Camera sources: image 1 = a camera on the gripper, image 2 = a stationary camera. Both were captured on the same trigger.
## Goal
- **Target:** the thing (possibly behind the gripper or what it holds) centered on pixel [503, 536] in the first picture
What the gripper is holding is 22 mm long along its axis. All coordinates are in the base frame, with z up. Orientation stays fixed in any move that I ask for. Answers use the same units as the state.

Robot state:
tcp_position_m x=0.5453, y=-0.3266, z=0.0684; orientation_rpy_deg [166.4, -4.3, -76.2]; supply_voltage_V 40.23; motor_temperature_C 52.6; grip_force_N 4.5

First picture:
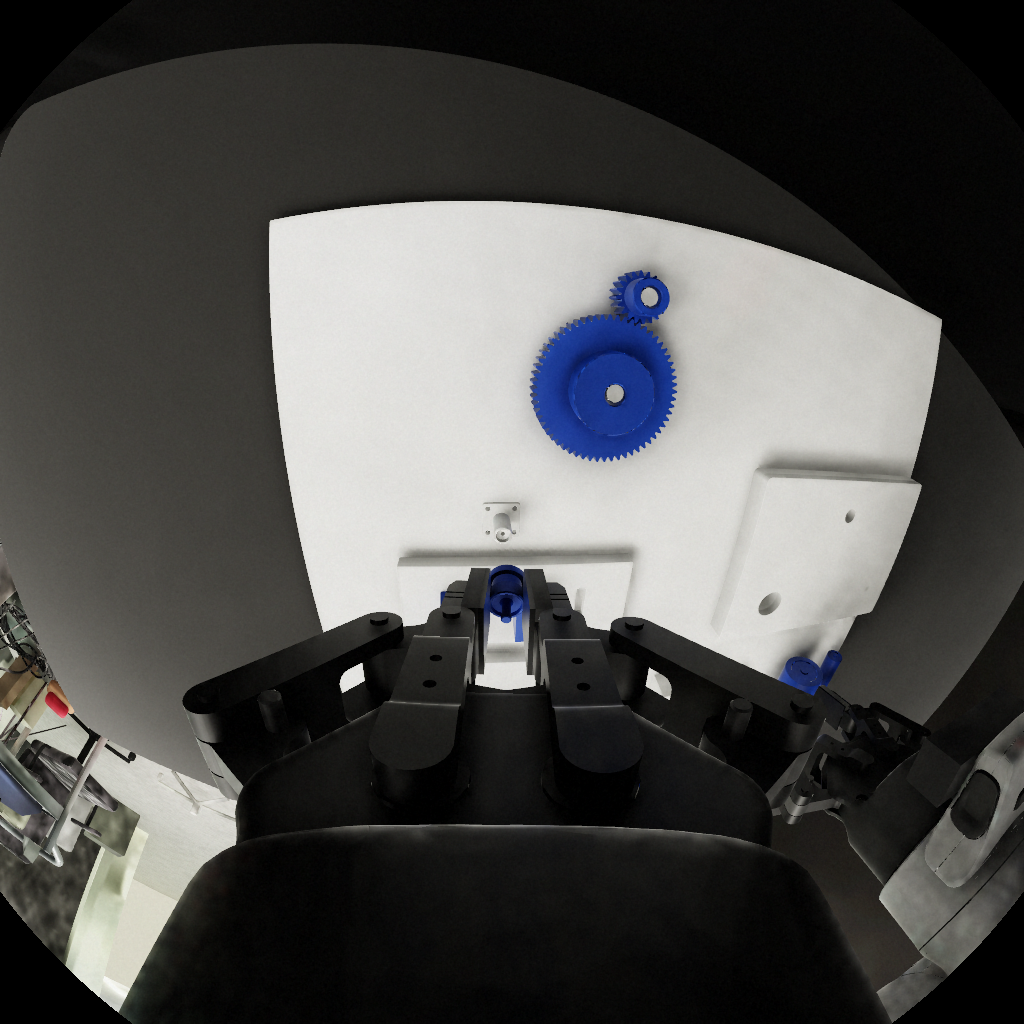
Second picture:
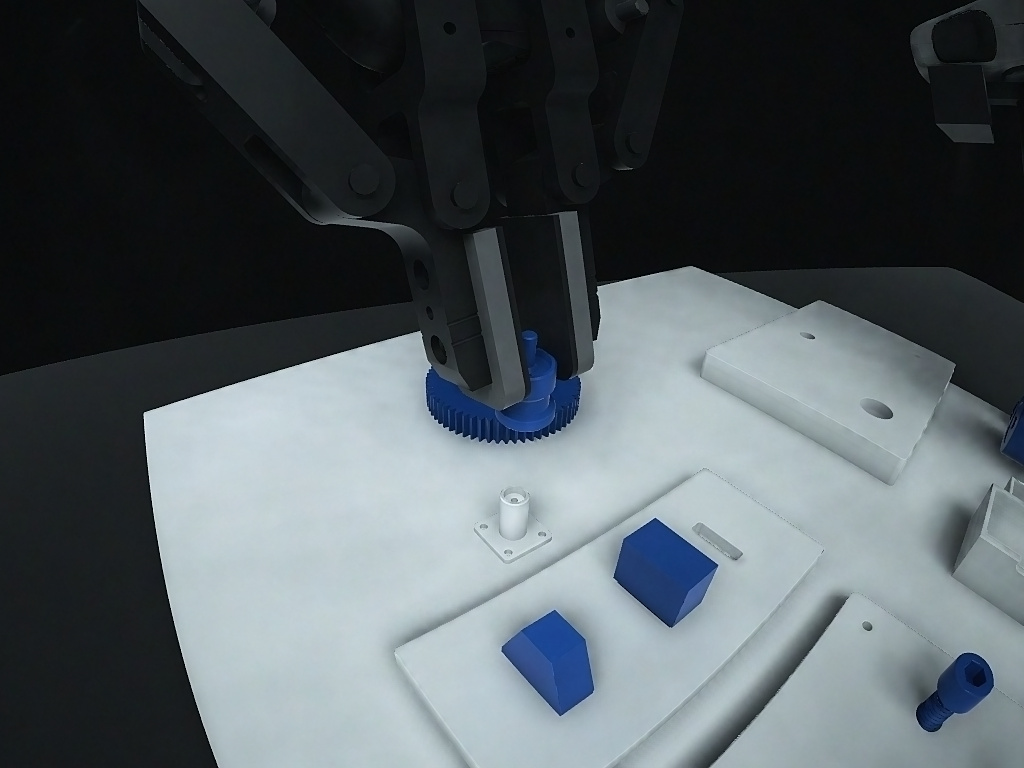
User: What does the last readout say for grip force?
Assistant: 4.5 N
